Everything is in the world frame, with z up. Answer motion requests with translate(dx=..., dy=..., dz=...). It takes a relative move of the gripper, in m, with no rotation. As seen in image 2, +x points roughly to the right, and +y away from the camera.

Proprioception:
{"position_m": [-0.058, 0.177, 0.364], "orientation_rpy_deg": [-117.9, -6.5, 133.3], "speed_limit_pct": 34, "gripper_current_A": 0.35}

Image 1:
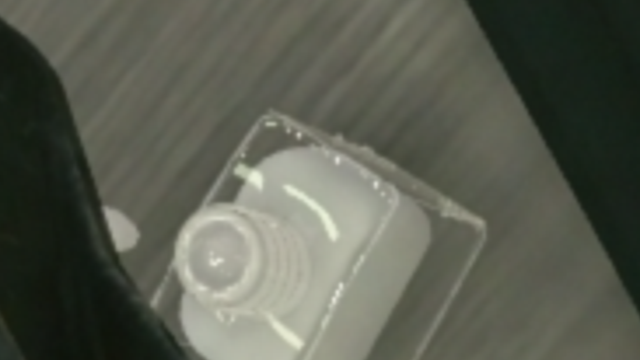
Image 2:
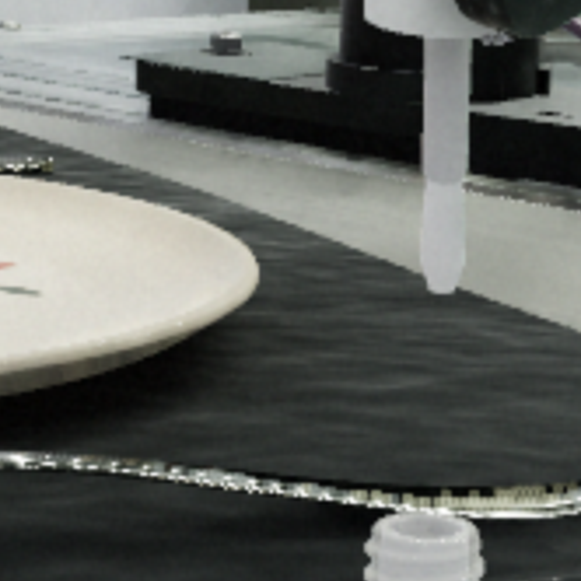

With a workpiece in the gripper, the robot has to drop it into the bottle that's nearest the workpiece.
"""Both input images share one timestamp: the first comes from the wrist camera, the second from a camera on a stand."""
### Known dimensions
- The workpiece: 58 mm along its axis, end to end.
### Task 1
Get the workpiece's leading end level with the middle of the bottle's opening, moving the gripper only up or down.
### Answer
translate(dx=0.000, dy=0.000, dz=-0.024)
